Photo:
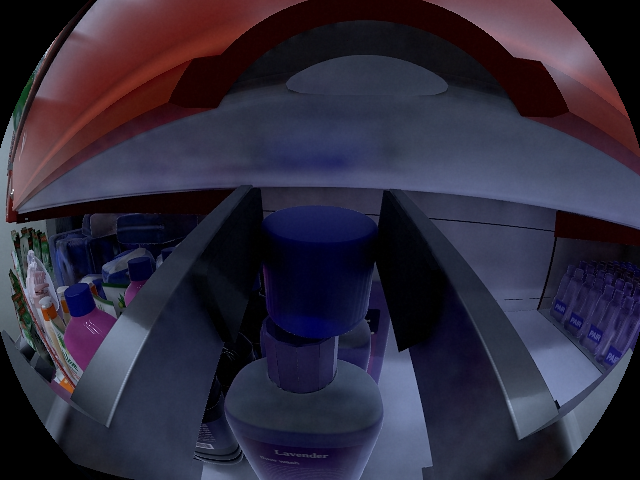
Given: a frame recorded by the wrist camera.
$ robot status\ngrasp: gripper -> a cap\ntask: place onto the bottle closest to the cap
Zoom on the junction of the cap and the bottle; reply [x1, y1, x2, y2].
[140, 140, 410, 410]
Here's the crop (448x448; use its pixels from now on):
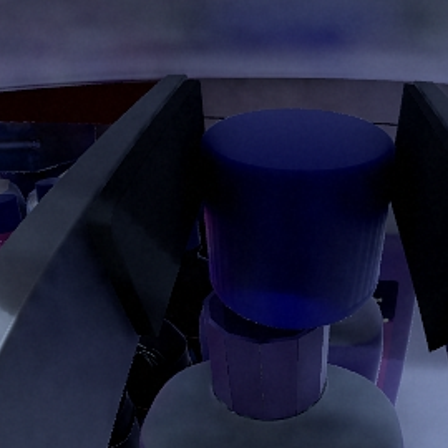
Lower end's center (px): (294, 267)
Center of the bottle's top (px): (265, 304)
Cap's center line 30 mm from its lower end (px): (297, 146)
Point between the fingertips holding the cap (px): (298, 133)
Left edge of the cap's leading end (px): (210, 266)
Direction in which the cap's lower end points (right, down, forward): [-0.03, 0.92, 0.40]
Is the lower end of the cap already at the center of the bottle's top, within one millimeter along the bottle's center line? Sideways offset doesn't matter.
No
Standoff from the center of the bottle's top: 13.4 mm
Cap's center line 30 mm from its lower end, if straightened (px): (295, 139)
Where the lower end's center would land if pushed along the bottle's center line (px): (293, 314)
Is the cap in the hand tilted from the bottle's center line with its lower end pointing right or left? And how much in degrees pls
0°
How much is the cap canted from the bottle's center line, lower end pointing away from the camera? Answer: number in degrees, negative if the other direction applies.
11
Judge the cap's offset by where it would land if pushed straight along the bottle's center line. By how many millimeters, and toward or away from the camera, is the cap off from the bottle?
4.7 mm toward the camera.
